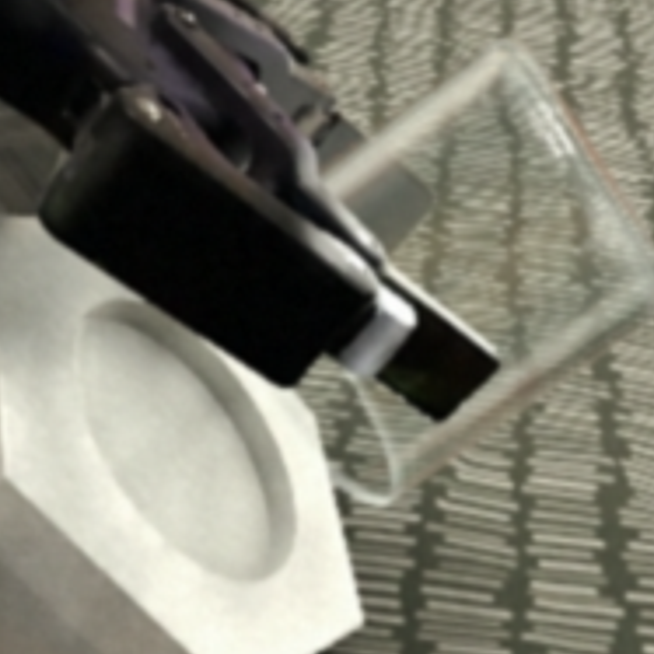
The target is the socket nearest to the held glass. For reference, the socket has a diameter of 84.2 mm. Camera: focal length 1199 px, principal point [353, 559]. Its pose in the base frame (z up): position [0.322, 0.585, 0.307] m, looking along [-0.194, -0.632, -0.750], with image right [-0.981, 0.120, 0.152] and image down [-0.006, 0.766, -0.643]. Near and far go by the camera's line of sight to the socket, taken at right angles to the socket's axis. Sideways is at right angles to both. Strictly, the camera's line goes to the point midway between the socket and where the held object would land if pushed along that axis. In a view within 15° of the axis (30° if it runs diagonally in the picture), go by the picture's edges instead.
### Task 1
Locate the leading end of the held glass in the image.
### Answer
[303, 378]
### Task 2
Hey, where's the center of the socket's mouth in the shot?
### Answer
[194, 438]
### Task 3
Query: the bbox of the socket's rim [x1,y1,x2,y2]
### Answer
[73, 298, 296, 582]
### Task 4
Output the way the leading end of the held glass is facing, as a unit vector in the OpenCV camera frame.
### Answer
[-0.79, 0.51, 0.33]
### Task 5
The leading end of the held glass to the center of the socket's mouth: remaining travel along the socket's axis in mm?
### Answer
30.0 mm
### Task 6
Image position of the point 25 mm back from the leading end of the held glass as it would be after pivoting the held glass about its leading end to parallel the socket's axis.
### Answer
[379, 329]
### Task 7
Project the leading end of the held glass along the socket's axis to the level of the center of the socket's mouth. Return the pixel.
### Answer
[220, 432]
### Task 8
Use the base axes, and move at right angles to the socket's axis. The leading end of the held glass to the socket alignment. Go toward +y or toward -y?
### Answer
+y
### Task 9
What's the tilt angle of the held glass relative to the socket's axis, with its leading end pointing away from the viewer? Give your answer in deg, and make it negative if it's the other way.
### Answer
-7
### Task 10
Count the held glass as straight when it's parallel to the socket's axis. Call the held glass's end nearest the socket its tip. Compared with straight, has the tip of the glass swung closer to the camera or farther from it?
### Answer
closer
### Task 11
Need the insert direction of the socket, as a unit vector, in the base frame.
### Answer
[0.69, -0.04, -0.73]
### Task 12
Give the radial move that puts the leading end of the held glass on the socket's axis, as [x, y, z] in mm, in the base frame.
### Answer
[7.8, 9.5, 6.8]
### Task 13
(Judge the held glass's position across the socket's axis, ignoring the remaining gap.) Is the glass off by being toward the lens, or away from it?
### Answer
Away from the lens, 13.9 mm.
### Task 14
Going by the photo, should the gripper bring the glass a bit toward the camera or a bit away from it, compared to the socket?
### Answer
A bit toward the camera, 13.9 mm.
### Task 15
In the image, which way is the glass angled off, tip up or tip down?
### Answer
Tip down
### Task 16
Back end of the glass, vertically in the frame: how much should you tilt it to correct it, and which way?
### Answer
3°, down
